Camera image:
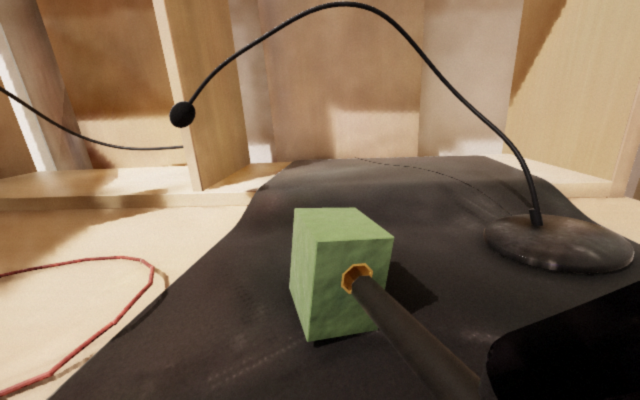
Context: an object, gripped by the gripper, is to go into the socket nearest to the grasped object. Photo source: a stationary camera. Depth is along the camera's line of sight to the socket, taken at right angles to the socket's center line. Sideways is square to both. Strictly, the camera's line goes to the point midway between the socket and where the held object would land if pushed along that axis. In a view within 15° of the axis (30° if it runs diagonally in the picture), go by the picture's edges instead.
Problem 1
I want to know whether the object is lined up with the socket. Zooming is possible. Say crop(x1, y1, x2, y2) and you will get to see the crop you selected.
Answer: crop(290, 250, 440, 400)
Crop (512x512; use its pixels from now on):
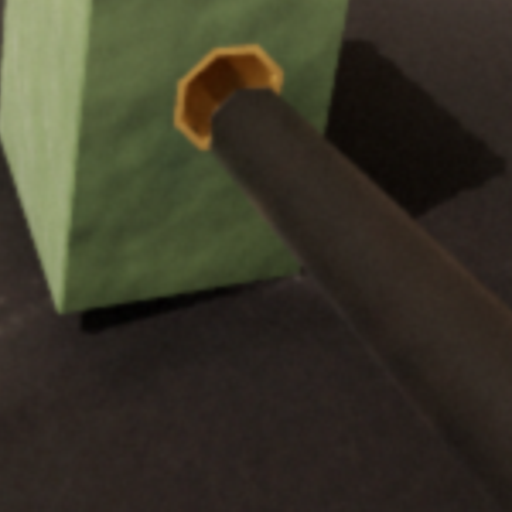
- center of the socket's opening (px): [229, 97]
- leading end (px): [246, 125]
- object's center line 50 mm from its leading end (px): [440, 333]
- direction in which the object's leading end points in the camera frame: [-0.27, -0.14, 0.95]
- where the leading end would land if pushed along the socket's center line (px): [237, 112]
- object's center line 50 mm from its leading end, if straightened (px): [447, 389]

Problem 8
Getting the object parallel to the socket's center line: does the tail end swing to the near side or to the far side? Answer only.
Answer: far side

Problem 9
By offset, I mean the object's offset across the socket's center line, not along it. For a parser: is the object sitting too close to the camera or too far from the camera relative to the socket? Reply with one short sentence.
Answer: It is too far from the camera.

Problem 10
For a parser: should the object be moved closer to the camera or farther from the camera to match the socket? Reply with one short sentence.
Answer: It should be moved closer to the camera.
